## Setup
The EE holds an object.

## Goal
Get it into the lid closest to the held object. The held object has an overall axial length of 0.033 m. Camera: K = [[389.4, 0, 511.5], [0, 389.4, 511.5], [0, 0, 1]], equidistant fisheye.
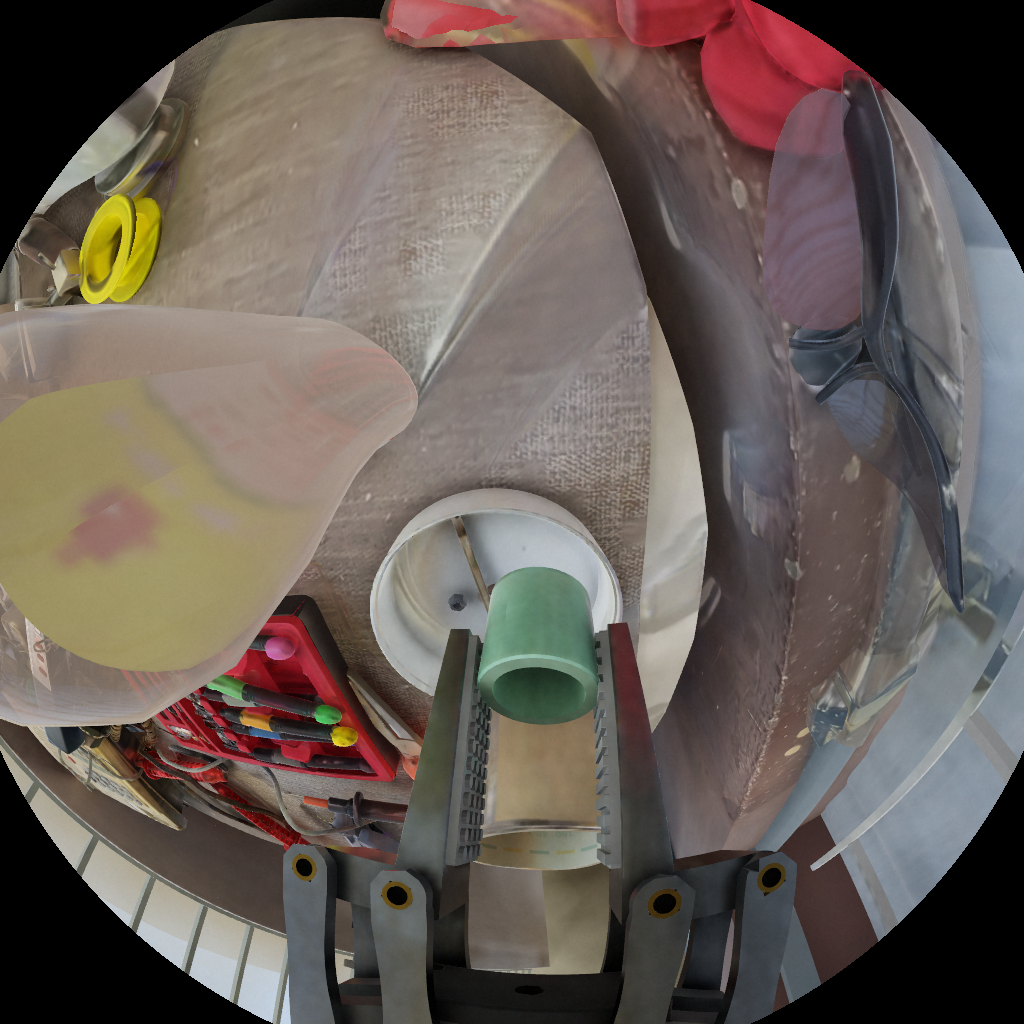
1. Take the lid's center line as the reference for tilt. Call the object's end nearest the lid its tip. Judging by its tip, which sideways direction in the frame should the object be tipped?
Left

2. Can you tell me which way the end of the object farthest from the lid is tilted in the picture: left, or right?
Left

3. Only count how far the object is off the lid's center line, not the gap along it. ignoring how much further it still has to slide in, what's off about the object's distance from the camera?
it's too close

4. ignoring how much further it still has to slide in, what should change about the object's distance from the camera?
make it farther

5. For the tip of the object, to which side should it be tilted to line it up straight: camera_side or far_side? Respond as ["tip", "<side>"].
["tip", "far_side"]

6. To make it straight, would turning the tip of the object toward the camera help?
No

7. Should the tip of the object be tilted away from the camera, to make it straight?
Yes

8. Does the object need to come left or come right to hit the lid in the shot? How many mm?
Left, 14.9 mm
